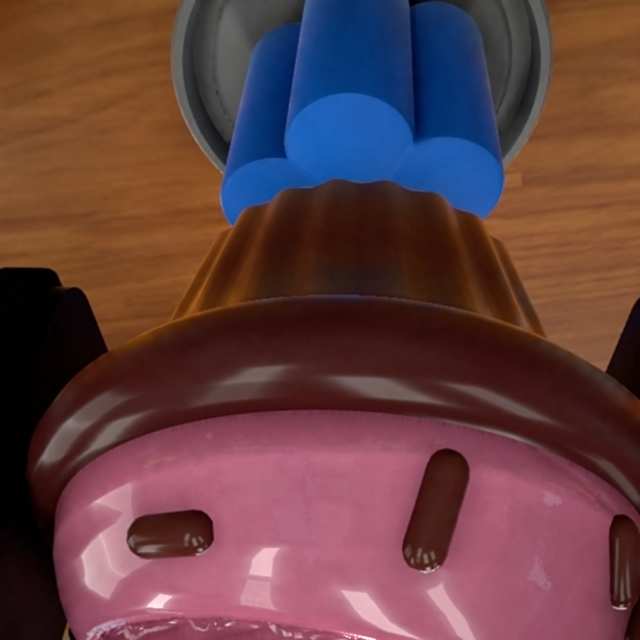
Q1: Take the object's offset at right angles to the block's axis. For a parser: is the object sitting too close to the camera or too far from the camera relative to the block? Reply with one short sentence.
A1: It is too close to the camera.
